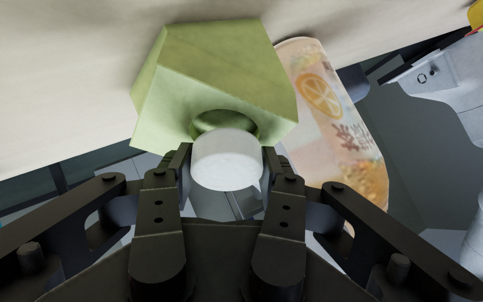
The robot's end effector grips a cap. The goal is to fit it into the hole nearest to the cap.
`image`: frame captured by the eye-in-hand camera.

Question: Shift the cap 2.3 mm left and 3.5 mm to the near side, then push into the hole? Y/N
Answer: No. Tilt the cap's tail end 4.8° left, pivoting on its leading end. Then make that move, and push it straight in.
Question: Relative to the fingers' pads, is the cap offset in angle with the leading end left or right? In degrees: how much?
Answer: 3.1° left
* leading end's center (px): (226, 149)
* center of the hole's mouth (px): (224, 133)
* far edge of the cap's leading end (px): (224, 168)
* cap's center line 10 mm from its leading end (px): (226, 164)
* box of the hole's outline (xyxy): [189, 109, 259, 154]
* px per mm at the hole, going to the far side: 1.1
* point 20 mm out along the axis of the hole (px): (221, 162)
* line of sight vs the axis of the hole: 50.6°
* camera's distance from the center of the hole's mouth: 15.7 cm
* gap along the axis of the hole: 8.3 mm
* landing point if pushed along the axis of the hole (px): (227, 138)
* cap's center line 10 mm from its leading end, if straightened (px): (225, 164)
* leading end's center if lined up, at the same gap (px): (222, 145)
